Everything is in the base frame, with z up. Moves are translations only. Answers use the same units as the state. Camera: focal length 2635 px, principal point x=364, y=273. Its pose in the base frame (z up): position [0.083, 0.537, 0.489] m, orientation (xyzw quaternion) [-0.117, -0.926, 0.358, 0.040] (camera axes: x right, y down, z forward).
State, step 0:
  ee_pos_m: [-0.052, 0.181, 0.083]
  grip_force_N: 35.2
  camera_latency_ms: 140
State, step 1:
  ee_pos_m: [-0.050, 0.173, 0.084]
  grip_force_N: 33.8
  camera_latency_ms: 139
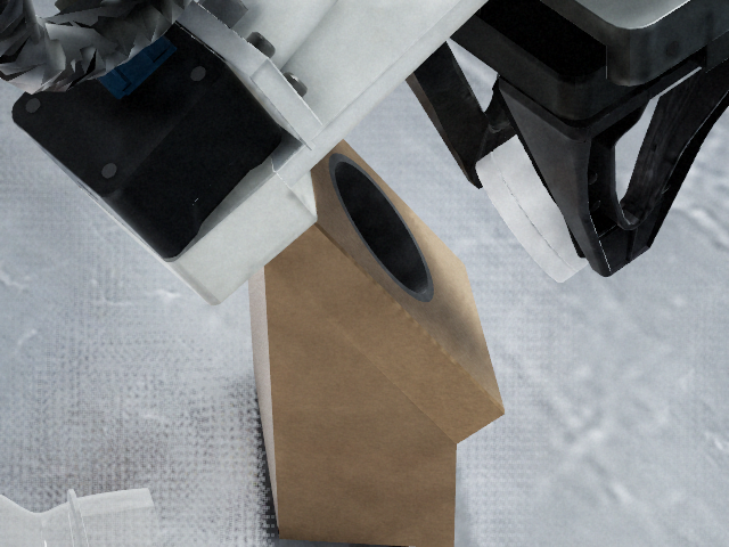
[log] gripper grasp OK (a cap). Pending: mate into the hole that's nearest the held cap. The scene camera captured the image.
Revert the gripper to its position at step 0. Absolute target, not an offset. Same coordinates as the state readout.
[-0.052, 0.181, 0.083]
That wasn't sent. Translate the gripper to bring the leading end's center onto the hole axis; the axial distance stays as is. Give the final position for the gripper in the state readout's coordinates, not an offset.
[-0.047, 0.157, 0.088]
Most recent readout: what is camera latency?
139 ms
